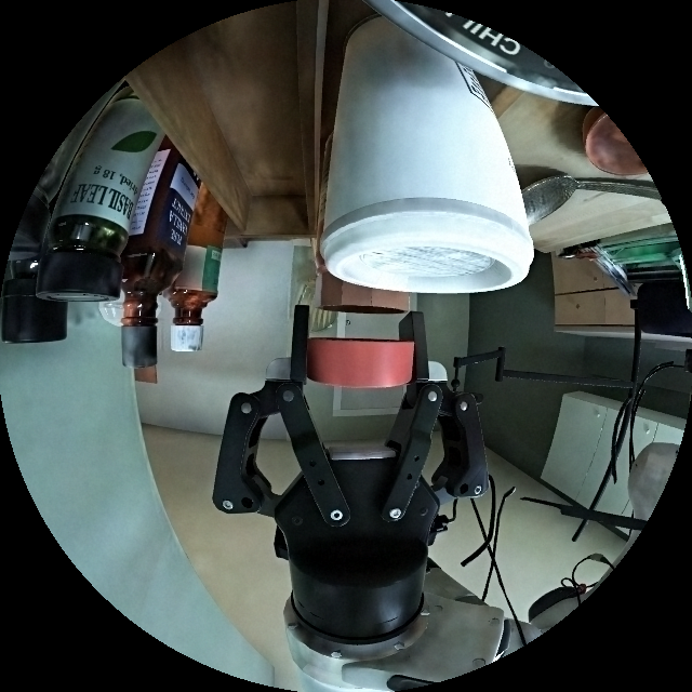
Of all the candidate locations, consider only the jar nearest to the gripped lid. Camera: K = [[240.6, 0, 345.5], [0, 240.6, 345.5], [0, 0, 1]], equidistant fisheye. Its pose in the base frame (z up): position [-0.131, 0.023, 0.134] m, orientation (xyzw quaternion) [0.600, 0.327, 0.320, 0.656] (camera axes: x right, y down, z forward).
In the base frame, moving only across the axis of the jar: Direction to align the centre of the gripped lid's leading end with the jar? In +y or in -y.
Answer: -y
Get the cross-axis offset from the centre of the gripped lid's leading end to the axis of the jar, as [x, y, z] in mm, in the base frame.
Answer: [4.2, -1.9, 0.0]
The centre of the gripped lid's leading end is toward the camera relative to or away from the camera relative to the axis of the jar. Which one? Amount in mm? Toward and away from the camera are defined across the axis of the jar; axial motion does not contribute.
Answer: Hard to tell from this view: somewhere between 9.0 mm toward and 19.0 mm away. I'd look again from closer, or from another side.
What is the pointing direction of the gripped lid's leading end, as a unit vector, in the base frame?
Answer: [0.01, -0.02, -1.00]
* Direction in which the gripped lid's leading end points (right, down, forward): [0.03, -1.00, -0.05]
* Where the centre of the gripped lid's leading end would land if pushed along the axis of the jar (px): (360, 309)
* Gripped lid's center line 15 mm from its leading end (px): (358, 368)
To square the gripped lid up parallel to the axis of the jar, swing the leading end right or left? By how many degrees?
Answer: 1° right
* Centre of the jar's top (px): (361, 310)
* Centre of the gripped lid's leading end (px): (359, 339)
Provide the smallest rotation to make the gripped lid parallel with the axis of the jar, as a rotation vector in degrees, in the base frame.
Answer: [1, 0, 0]
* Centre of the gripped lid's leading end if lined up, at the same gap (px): (360, 339)
